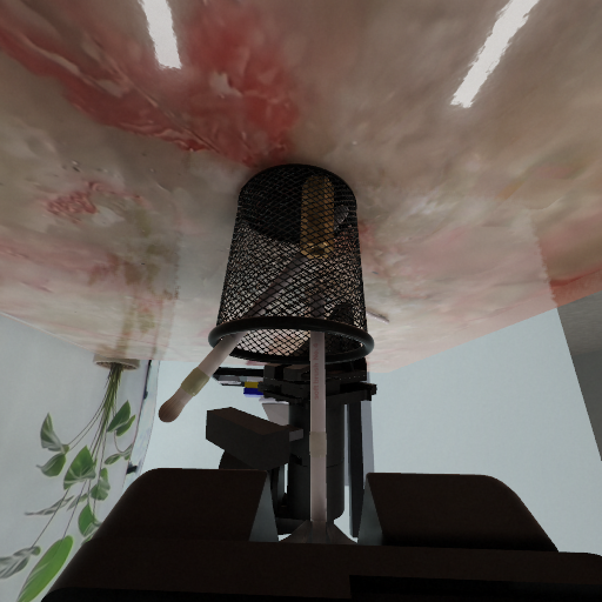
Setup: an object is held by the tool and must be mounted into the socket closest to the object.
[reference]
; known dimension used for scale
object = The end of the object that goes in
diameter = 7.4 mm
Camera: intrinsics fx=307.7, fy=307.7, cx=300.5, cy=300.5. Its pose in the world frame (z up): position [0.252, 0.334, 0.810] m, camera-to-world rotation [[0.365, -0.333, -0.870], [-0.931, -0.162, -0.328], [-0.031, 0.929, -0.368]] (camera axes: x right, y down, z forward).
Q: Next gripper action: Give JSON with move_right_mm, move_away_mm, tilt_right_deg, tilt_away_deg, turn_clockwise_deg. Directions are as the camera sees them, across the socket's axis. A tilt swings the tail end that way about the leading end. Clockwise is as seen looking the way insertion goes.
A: {"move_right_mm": -0.4, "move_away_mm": -4.9, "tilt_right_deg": -1, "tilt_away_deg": -6, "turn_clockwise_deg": 0}
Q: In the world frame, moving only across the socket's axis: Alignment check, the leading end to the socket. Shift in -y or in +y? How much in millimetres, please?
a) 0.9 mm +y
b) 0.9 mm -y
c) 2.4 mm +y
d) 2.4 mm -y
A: c
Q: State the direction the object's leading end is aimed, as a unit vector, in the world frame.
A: [0.08, 0.06, -1.00]
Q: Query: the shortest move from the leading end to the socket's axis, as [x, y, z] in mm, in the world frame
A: [4.4, 2.4, 0.0]
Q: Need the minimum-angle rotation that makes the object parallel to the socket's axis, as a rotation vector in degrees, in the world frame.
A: [-3, 5, 0]
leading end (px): (317, 292)
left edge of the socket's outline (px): (308, 251)
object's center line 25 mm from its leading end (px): (317, 339)
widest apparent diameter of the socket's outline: 16 px
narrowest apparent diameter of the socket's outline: 8 px
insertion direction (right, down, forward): [0.03, -0.93, 0.37]
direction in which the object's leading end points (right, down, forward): [0.01, -0.96, 0.28]
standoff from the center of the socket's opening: 22.1 mm
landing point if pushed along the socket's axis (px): (317, 255)
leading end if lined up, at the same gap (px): (316, 288)
